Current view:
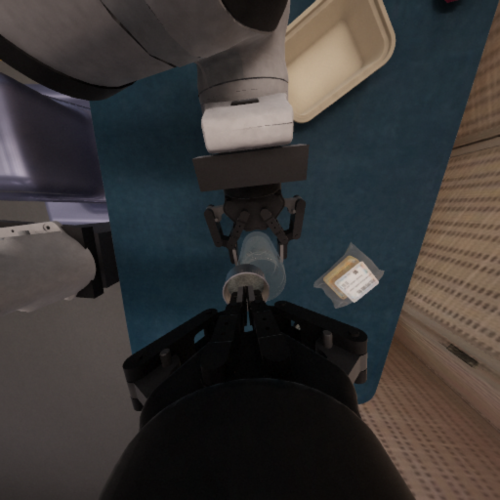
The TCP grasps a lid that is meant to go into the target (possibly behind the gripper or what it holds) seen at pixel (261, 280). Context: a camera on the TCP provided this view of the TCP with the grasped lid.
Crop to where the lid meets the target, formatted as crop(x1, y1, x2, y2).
crop(180, 230, 310, 360)
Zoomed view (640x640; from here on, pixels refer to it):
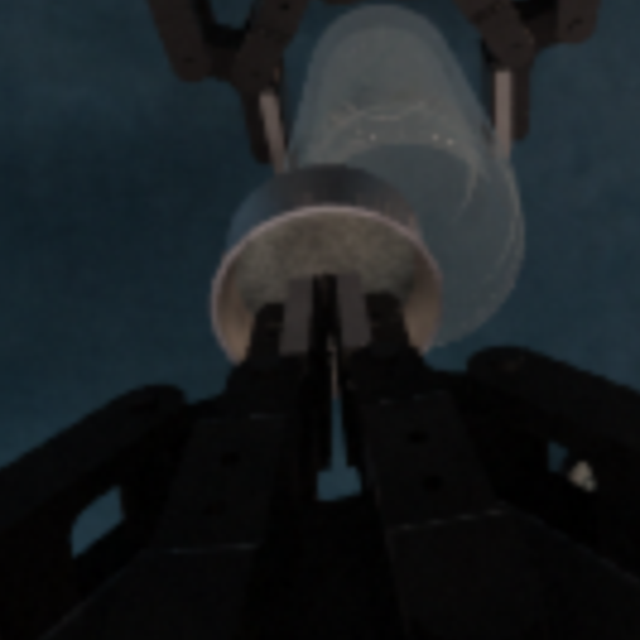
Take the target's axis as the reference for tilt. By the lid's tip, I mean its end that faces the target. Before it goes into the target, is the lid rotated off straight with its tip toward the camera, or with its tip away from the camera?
It's rotated with its tip toward the camera.
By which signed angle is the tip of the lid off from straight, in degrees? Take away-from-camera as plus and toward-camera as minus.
-9°
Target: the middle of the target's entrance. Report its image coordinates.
(402, 245)
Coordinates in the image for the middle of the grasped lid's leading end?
(324, 251)
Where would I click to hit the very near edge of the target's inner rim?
(401, 143)
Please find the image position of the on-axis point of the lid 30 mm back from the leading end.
(330, 333)
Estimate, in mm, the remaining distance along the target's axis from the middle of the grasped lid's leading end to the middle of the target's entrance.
Unclear from this far: about 0 to 19 mm. A closer look would settle it.
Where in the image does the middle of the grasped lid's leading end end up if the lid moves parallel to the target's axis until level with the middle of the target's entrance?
(326, 236)
